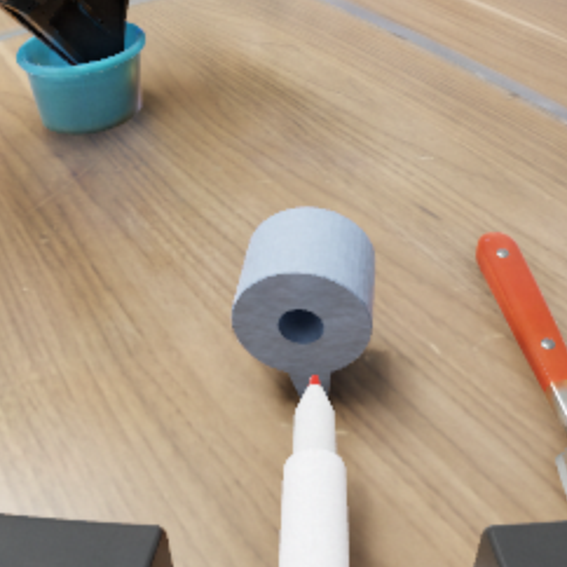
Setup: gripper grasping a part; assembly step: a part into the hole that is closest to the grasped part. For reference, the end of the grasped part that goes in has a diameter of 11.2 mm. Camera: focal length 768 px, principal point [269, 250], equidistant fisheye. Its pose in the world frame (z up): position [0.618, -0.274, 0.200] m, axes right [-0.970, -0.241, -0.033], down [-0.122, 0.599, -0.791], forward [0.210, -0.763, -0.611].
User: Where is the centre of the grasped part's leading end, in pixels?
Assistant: [314, 375]
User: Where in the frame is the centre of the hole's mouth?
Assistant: [300, 326]
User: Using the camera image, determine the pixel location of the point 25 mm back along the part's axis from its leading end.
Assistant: [314, 434]
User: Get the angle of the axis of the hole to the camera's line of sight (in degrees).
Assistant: 43.8
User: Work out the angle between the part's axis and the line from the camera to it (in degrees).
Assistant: 39.3
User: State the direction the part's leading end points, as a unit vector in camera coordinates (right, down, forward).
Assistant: [0.05, -0.50, 0.87]
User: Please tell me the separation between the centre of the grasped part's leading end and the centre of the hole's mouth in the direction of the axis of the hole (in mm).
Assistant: 17
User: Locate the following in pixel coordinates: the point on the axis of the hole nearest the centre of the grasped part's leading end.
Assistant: [294, 367]
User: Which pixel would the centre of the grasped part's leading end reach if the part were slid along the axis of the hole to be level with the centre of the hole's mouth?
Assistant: [320, 335]
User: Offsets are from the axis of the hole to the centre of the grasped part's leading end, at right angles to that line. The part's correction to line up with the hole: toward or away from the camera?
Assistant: Toward
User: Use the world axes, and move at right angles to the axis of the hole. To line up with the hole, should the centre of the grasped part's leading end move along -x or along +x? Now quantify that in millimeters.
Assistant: 6 mm +x
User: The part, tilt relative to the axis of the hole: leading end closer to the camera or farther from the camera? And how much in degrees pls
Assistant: 8.3° farther
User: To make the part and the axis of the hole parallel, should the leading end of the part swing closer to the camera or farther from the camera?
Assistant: Closer
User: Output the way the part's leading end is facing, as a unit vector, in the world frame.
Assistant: [0.20, -0.97, -0.13]
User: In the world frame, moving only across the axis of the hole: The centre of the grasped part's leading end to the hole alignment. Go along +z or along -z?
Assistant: +z
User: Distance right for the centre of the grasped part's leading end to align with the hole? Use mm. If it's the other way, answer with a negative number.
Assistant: -6
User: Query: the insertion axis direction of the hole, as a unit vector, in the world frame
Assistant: [0.10, -0.99, 0.00]
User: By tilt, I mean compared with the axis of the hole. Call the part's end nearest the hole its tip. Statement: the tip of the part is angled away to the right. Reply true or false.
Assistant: false
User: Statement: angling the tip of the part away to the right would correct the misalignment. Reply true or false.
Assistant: true
